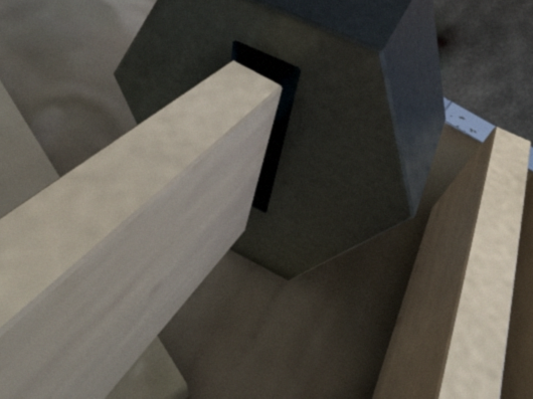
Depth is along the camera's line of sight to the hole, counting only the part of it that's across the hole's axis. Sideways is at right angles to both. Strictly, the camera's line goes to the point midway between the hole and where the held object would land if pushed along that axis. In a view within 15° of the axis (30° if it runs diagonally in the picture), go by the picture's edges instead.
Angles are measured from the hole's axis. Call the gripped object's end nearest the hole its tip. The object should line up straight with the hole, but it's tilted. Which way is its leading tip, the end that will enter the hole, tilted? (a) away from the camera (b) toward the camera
a
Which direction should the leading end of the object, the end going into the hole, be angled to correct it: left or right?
left
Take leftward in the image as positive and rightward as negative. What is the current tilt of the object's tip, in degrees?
-6.3°
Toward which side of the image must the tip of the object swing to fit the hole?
Left
